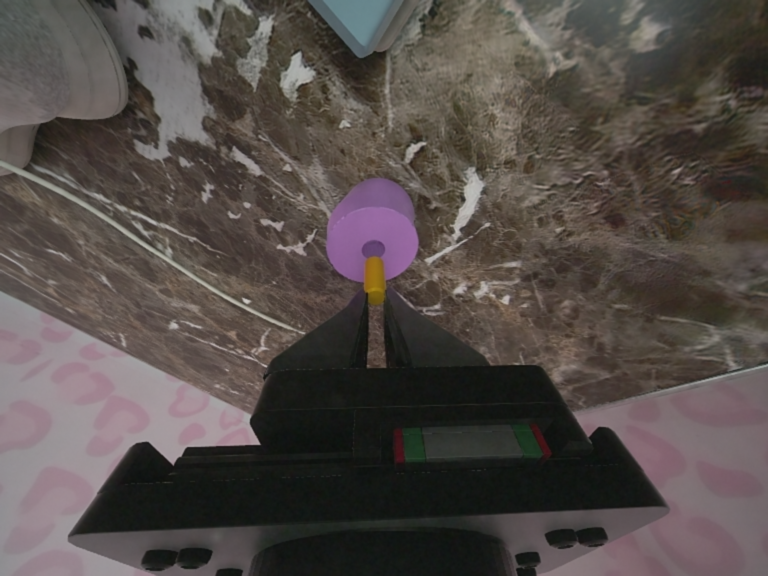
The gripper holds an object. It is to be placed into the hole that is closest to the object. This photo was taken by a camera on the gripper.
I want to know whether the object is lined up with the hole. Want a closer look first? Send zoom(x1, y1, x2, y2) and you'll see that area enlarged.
zoom(300, 210, 420, 330)
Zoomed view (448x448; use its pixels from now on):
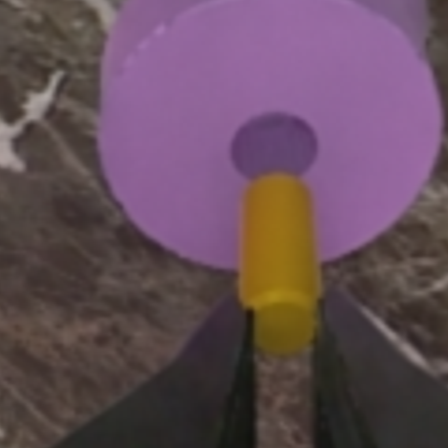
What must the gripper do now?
Swing the object's back end 4° right and 7° away from the camera, pivoting on its leading end. Shift the object 4.2 mm toward the camera. Then slide it straight in.
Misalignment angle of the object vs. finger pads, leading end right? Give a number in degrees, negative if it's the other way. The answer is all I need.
-1
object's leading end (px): (277, 200)
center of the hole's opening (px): (274, 149)
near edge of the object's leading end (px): (272, 169)
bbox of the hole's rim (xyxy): [230, 112, 317, 184]
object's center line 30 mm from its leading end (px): (281, 319)
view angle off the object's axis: 33°
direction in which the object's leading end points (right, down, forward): [-0.05, -0.63, 0.78]
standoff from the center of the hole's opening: 8.2 mm
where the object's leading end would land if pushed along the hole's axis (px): (272, 170)
